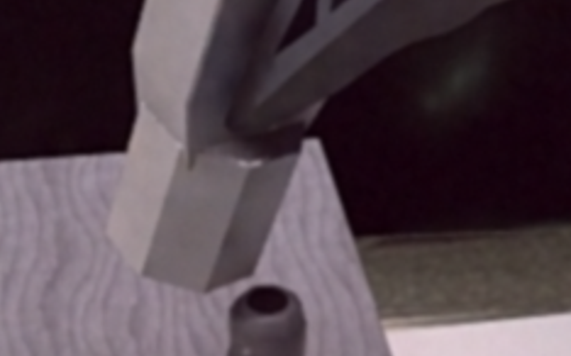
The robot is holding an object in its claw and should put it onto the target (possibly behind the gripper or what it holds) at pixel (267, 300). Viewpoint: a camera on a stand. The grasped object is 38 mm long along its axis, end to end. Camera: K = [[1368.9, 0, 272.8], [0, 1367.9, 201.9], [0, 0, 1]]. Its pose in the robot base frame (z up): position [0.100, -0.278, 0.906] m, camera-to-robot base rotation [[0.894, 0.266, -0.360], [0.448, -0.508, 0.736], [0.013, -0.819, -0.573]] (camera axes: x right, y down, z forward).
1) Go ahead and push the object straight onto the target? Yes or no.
No. Tilt the object's tail end 15.1° left and 7.1° away from the camera, pivoting on its lower end. Shift the object 8.8 mm right and 4.2 mm towards the camera. Then slide it straight on.
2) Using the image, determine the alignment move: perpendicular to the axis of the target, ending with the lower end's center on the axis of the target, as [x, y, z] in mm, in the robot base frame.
[9.7, 0.5, 0.0]
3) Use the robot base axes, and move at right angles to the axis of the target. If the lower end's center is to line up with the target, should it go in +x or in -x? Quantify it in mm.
9.7 mm +x
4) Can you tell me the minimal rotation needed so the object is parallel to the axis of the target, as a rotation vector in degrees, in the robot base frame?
[1, -17, 0]
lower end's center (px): (184, 235)
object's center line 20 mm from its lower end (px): (232, 89)
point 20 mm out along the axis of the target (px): (270, 140)
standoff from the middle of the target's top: 5.6 mm
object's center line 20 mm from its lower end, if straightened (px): (179, 69)
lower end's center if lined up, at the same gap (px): (268, 258)
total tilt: 16.6°
